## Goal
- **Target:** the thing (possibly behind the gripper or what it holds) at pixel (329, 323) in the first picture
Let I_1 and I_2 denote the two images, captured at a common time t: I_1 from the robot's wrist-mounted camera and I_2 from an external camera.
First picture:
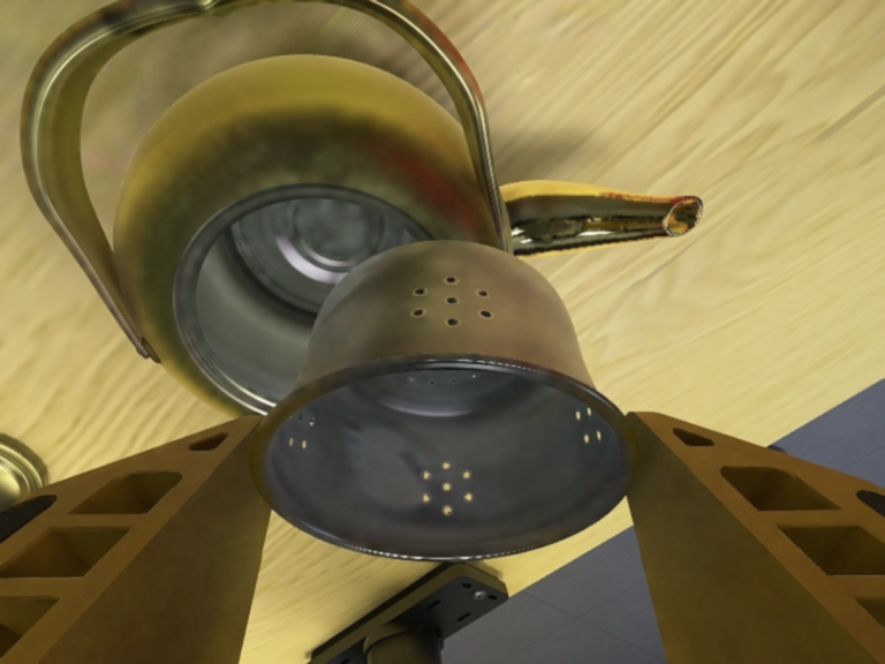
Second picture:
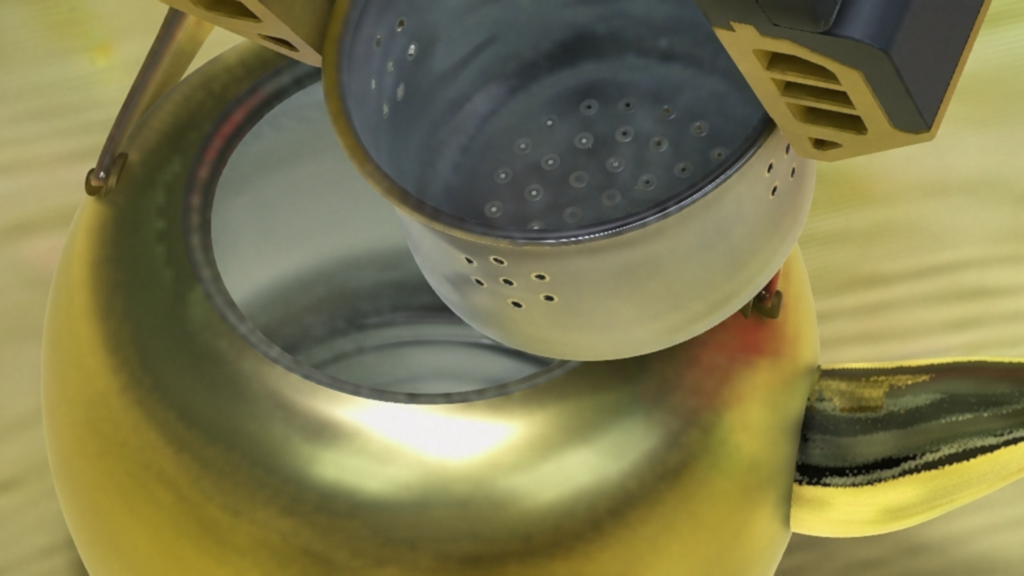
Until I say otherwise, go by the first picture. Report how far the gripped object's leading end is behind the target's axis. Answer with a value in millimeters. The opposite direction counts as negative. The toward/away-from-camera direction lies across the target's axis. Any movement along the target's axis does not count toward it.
-1
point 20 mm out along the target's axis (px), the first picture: (325, 364)
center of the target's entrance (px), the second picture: (432, 208)
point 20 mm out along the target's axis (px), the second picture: (430, 126)
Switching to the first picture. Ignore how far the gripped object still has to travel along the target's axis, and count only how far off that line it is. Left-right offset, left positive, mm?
-31 mm
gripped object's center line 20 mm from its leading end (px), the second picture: (591, 123)
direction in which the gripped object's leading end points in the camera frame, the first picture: [-0.01, -0.68, 0.74]
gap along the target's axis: 16 mm
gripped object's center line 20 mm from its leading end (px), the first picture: (444, 397)
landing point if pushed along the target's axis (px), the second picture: (612, 261)
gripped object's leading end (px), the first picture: (443, 339)
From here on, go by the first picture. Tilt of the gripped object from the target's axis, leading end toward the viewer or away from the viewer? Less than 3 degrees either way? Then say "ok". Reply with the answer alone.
toward
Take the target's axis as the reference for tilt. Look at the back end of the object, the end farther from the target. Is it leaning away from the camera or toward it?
Away
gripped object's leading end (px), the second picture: (614, 196)
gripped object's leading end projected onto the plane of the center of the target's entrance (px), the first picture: (434, 310)
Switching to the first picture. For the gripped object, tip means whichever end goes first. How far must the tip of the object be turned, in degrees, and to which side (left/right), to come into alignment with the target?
8 degrees, left
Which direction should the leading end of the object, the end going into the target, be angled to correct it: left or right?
left
